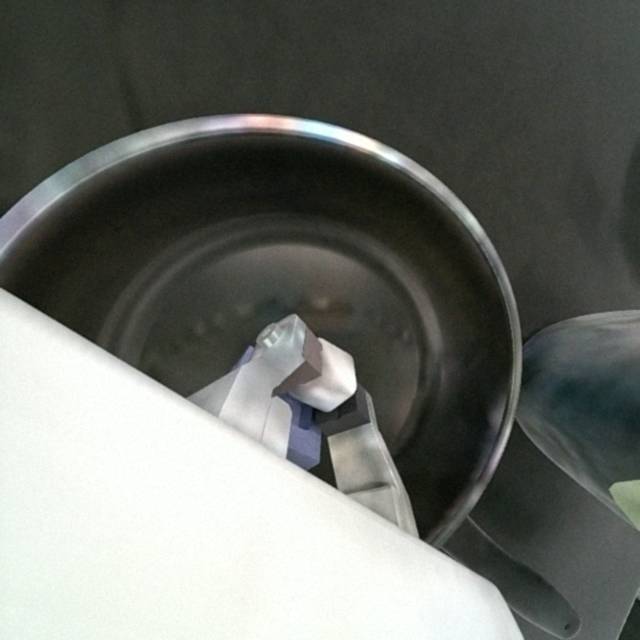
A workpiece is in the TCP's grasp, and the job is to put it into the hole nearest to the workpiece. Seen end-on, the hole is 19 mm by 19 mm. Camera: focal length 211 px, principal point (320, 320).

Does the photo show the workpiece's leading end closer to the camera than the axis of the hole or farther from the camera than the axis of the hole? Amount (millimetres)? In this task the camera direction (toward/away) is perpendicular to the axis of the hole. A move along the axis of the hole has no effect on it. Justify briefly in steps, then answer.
Leading end at (308, 387), hole at (293, 402)
Gap along the axis ≈ 13.4 mm
Pushed straight in, it lands at (290, 404)
Its miss has a component of 4.0 px closer to the camera
Scale that way ≈ 1.84 px/mm
Offset = 4.0 / 1.84 = 2.2 mm
Answer: closer, 2.2 mm
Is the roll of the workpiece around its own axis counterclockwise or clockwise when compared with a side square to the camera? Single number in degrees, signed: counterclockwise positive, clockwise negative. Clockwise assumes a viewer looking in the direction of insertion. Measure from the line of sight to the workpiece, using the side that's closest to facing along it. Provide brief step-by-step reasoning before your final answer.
Across its leading end, its midline runs from (288, 377) to (326, 395)
Square to the camera, that would run from (293, 369) to (323, 405)
So it's rolled about 33° counterclockwise
Answer: 33
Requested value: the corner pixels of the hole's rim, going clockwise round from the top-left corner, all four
(279, 375), (314, 393), (310, 432), (268, 412)
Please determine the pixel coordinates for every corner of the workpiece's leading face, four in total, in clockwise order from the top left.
(292, 361), (326, 379), (326, 415), (285, 396)
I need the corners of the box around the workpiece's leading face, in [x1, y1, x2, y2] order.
[285, 361, 326, 415]
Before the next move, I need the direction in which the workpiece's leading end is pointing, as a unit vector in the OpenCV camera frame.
[-0.58, 0.66, 0.48]
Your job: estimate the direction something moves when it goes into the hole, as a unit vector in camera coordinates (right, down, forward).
[-0.59, 0.67, 0.45]
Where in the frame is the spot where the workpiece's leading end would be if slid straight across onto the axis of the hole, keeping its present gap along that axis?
(311, 385)
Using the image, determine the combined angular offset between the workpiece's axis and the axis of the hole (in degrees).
2 degrees
